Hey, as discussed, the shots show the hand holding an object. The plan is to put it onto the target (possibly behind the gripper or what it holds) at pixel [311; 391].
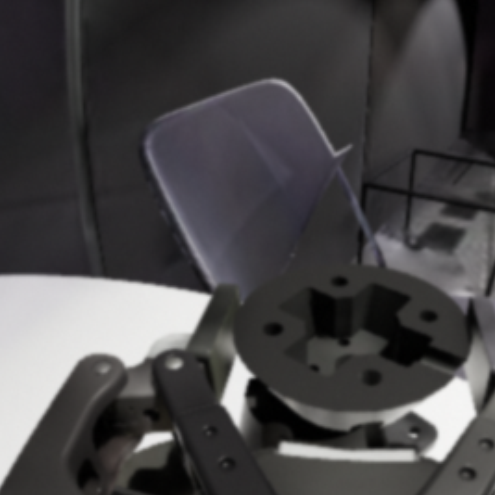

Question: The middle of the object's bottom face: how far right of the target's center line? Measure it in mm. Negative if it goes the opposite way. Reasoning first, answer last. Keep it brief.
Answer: Leading end at (350, 379), target at (311, 391)
Gap along the axis ≈ 10.1 mm
Pushed straight on, it lands at (348, 400)
Its miss has a component of 37.4 px right
Scale that way ≈ 2.84 px/mm
Offset = 37.4 / 2.84 = 13.2 mm
Answer: 13.2

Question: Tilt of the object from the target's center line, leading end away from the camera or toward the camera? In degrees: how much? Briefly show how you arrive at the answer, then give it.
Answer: If it were straight, the object would be seen about 47° from end-on
It's seen about 46° from end-on
Its rear end leans 47 - 46 = 1° toward the camera, so its leading end points away from the camera
Answer: away, 1°

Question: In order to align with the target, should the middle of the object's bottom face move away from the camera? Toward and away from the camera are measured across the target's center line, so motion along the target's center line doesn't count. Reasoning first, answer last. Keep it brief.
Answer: Leading end at (350, 379), target at (311, 391)
Gap along the axis ≈ 10.1 mm
Pushed straight on, it lands at (348, 400)
Its miss has a component of 7.0 px toward the camera
Scale that way ≈ 1.93 px/mm
Offset = 7.0 / 1.93 = 3.6 mm
Answer: yes

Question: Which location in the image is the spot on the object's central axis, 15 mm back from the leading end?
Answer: (351, 346)

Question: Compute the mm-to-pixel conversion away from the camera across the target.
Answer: 1.9

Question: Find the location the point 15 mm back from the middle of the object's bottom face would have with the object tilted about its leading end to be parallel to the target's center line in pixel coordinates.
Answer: (352, 346)

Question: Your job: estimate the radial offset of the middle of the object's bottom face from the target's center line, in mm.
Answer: 13.7 mm
